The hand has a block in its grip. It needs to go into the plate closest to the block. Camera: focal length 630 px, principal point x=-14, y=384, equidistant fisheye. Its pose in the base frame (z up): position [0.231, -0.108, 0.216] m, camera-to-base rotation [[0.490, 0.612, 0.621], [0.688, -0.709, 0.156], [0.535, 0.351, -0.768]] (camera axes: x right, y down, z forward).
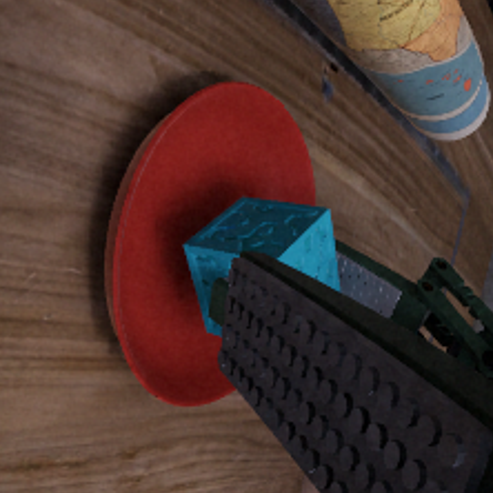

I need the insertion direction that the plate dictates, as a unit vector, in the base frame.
[0.00, 0.00, -1.00]
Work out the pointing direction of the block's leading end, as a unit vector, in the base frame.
[0.07, -0.03, -1.00]
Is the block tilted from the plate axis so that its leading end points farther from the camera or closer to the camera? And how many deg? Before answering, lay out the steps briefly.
Leading end at x=225, y=263
10 mm back along its center line: x=241, y=267
If it were straight, that would be at x=241, y=268
The difference has a component of 0.3 px closer to the camera
At about 1.11 px/mm, that's 0.3 / 1.11 = 0.3 mm
Its tail end leans asin(0.3 / 10) = 2° that way, so its leading end points farther from the camera
Final answer: Farther, 2°
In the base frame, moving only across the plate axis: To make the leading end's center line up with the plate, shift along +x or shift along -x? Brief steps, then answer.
Move down in the image ≈ -7.7 mm, along [0.65, -0.76, 0.00]
Move farther from the camera ≈ 11.7 mm, along [0.76, 0.65, 0.00]
x: -7.7 × 0.65 + 11.7 × 0.76 = 3.9 mm
Final answer: +x
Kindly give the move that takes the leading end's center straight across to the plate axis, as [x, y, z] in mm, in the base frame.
[3.9, 13.4, 0.0]
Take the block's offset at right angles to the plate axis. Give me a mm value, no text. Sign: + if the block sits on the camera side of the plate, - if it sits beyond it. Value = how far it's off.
11.7
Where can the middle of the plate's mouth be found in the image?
x=235, y=250
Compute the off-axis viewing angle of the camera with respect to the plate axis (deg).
56°
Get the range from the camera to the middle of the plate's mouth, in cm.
33.2 cm
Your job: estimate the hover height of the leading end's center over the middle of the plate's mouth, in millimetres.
4.3 mm
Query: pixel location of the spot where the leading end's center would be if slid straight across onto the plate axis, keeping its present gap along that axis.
x=241, y=252
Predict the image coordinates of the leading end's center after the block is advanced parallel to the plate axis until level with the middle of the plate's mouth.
x=218, y=261
